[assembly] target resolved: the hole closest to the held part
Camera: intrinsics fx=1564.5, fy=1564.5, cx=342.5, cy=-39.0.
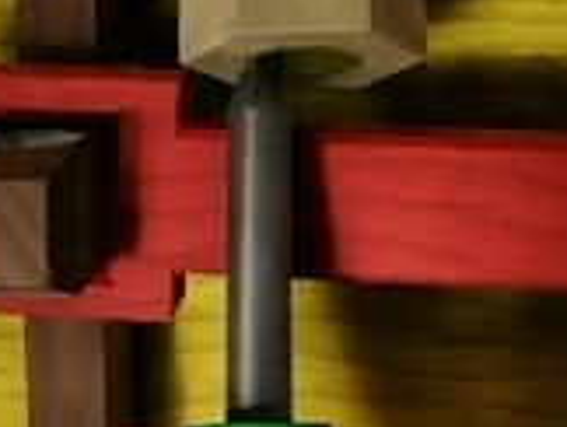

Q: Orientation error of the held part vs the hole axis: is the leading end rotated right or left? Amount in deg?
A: 0°
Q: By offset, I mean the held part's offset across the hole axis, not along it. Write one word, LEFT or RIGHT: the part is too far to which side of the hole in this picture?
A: LEFT
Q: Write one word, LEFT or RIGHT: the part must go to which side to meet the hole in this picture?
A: RIGHT
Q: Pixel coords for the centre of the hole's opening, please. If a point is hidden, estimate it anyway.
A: (303, 62)
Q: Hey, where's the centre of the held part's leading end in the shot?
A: (258, 71)
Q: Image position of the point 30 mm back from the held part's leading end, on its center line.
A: (259, 343)
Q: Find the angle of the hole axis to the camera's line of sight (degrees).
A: 75°
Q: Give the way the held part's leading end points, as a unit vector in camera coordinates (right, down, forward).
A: [-0.02, -0.94, 0.34]
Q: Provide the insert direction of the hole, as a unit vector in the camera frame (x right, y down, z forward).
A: [-0.03, -0.95, 0.32]
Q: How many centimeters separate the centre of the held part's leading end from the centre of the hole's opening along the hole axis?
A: 0.0 cm
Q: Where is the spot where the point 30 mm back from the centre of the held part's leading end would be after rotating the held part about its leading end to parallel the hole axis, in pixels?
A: (260, 343)
